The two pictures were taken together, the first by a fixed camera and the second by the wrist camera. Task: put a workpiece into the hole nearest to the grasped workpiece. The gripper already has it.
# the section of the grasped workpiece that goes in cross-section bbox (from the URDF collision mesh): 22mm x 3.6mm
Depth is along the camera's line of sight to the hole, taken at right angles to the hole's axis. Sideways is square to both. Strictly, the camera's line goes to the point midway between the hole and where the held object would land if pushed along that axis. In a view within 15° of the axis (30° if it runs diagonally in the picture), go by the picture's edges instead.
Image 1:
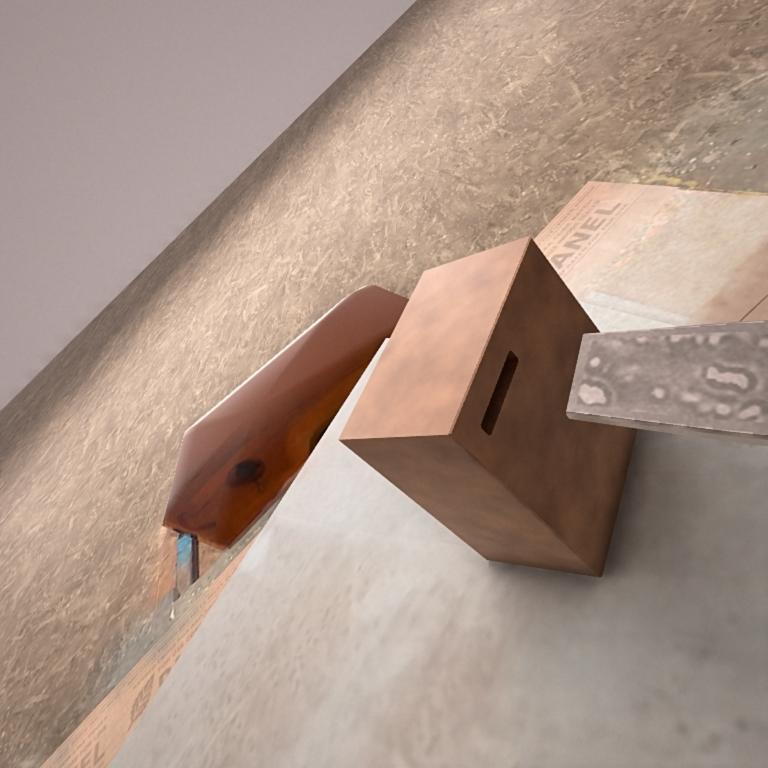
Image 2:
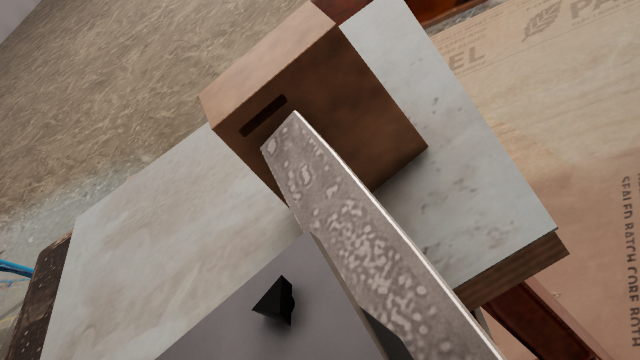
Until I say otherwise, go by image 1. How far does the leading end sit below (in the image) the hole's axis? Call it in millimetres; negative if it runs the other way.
-1.7
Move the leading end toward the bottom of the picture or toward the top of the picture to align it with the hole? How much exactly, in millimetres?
Down, 1.7 mm
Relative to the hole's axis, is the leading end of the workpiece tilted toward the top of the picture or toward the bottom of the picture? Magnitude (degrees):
Up, 8.1 degrees
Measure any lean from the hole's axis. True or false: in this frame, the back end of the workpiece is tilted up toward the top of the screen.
False
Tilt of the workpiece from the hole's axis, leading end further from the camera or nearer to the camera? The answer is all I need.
Nearer
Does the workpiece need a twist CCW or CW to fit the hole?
It needs a 9.8° twist CW.
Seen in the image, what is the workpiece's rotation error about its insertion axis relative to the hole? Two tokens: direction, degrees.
anticlockwise 9.8
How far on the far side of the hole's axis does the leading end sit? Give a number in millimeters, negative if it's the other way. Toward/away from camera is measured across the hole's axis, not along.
1.7
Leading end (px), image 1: (576, 375)
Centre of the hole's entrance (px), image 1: (500, 391)
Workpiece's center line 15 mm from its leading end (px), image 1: (651, 377)
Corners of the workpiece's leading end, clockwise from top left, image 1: (583, 331), (587, 339), (569, 420), (565, 414)
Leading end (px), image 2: (279, 131)
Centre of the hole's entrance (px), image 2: (263, 115)
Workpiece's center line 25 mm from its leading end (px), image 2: (306, 169)
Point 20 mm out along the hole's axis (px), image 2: (274, 136)
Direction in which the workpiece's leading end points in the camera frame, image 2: [-0.41, -0.57, 0.71]
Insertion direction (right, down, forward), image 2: [-0.28, -0.45, 0.85]
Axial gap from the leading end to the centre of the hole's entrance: 19.1 mm
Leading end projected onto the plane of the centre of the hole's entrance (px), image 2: (268, 112)
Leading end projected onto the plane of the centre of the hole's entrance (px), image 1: (504, 384)
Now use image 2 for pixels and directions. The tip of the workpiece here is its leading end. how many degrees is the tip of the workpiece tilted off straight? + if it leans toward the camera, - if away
+13.0°
